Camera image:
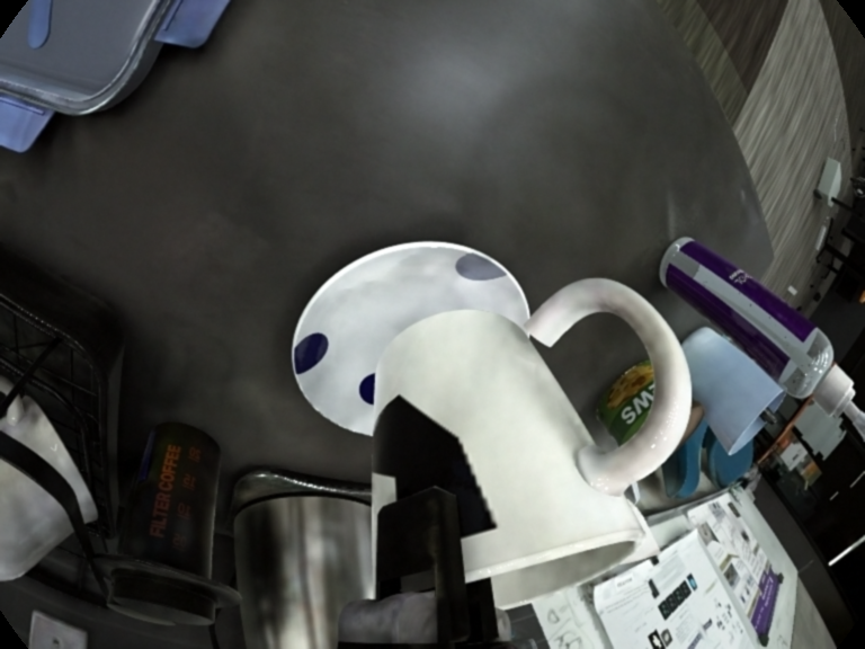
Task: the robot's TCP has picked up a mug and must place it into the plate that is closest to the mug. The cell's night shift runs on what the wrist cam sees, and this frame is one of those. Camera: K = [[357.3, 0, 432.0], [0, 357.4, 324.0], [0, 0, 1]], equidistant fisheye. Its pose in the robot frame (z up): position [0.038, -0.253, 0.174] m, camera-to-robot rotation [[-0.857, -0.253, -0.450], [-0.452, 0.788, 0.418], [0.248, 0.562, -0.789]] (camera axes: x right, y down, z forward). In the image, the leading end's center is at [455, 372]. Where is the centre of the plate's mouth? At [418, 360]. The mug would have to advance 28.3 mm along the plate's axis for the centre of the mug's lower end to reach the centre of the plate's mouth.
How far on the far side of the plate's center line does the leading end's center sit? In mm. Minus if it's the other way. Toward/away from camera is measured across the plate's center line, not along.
-9.2

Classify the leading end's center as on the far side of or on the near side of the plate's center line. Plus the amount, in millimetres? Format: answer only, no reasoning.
Near side, 9.2 mm

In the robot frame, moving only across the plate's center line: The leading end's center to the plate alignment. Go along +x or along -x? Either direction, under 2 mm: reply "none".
+x

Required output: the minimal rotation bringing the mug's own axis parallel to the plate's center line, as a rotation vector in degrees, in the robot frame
[4, -5, 0]

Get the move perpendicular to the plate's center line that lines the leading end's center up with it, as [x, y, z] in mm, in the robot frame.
[4.9, 17.4, 0.0]

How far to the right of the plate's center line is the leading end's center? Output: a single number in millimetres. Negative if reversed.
15.6

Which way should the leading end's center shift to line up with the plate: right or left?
Left

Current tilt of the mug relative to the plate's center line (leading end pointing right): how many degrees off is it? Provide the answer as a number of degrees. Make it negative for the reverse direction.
6

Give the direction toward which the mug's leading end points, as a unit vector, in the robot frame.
[-0.09, -0.06, -0.99]
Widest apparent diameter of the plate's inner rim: 235 px
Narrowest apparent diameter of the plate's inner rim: 181 px
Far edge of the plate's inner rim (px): [447, 425]
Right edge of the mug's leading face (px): [529, 349]
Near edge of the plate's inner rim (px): [375, 258]
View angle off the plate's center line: 42 degrees
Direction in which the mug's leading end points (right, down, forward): [-0.14, -0.59, 0.80]
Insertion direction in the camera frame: [-0.25, -0.56, 0.79]
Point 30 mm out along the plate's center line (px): [431, 398]
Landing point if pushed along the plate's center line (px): [440, 338]
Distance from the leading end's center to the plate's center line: 18.1 mm
